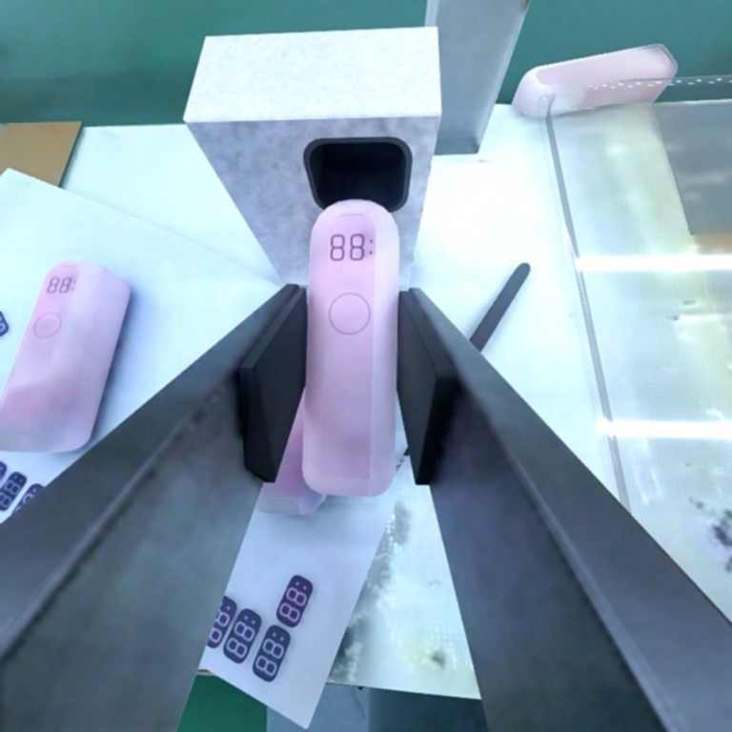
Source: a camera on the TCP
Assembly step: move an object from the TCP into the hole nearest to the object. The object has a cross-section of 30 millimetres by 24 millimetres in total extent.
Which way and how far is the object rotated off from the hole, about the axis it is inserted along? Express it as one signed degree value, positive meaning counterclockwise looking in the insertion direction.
+2°
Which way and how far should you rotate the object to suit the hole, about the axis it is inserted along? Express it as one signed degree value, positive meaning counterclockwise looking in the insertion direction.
-2°
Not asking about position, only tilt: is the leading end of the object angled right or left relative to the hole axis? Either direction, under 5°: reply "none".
none
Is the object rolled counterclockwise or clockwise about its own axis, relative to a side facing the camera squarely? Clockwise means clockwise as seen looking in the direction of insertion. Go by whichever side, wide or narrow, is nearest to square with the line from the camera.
Counterclockwise
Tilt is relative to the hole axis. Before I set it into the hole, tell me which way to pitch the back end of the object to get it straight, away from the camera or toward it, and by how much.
Toward the camera by 12°
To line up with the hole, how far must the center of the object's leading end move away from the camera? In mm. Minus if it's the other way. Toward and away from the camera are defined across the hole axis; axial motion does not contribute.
-7.7
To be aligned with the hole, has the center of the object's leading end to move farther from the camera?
No
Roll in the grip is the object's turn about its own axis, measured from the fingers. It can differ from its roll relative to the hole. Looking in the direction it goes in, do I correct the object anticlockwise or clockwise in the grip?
clockwise
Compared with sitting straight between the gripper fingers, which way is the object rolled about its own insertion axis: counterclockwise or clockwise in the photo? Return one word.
counterclockwise
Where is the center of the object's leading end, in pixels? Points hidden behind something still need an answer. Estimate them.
(357, 212)
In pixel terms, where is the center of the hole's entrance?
(358, 180)
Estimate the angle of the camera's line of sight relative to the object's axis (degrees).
58°
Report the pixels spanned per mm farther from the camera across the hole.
2.7
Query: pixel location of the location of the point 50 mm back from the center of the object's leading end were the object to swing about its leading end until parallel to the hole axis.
(350, 344)
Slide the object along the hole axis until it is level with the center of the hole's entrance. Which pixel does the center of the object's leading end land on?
(358, 199)
